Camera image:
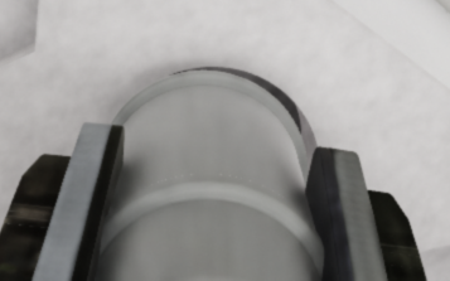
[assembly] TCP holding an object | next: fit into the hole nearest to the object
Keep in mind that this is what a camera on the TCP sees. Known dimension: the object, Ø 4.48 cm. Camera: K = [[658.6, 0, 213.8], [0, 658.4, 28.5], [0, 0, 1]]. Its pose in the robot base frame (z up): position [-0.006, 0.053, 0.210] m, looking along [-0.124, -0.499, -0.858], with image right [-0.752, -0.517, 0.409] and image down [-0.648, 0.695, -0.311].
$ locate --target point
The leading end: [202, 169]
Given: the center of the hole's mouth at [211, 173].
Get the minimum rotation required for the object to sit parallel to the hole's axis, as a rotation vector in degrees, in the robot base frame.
[0, -1, 0]
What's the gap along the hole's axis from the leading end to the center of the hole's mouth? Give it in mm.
5.4 mm
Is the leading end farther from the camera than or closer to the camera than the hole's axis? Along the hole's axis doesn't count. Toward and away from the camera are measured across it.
Closer
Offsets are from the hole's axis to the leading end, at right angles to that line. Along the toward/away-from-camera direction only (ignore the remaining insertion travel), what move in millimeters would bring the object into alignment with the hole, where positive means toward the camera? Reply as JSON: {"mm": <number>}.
{"mm": -3.3}
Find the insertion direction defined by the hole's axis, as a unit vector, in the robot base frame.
[0.02, -0.58, -0.82]
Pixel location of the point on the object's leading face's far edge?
[212, 265]
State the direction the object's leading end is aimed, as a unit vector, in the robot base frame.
[0.00, -0.58, -0.81]
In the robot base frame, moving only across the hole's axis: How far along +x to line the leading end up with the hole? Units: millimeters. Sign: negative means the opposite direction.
-3.7
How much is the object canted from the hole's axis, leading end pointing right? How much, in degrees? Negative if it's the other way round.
1
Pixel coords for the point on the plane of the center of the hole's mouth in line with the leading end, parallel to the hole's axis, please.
[201, 160]
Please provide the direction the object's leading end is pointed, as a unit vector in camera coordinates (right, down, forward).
[-0.03, -0.16, 0.99]
